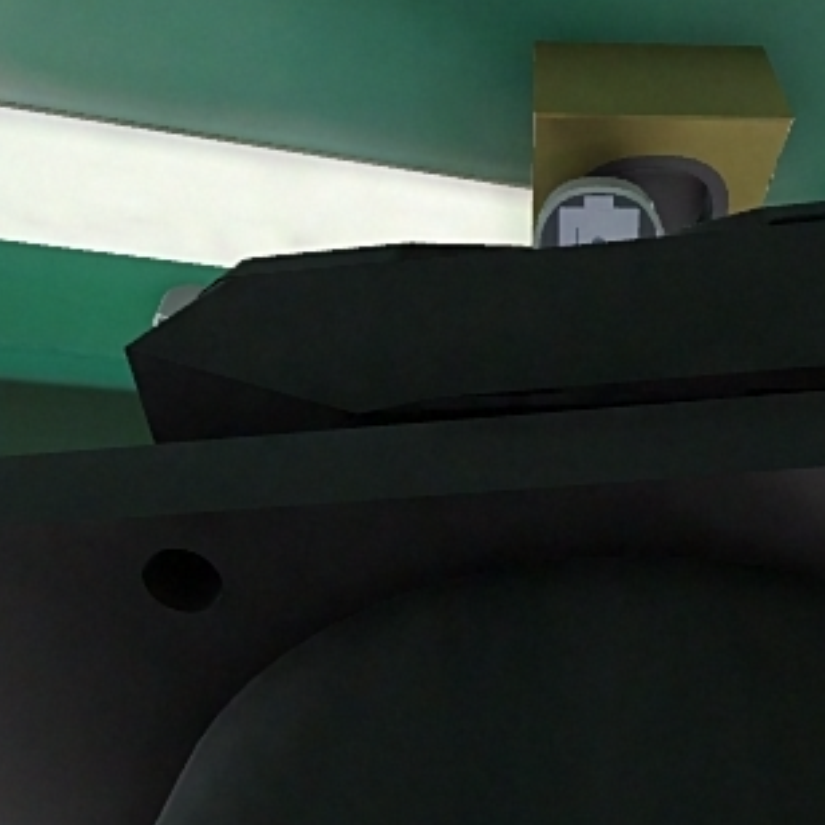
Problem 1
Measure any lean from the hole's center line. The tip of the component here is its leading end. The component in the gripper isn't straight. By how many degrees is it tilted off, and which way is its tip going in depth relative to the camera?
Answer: 32°, tip away from the camera

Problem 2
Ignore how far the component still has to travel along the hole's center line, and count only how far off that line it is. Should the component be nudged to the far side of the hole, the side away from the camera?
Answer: Yes

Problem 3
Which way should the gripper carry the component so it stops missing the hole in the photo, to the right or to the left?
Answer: It should carry it to the right.

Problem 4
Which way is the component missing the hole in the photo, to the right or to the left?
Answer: It's missing it to the left.

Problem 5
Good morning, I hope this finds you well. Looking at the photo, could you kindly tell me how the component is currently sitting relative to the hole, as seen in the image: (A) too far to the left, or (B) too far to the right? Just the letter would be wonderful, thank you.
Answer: A
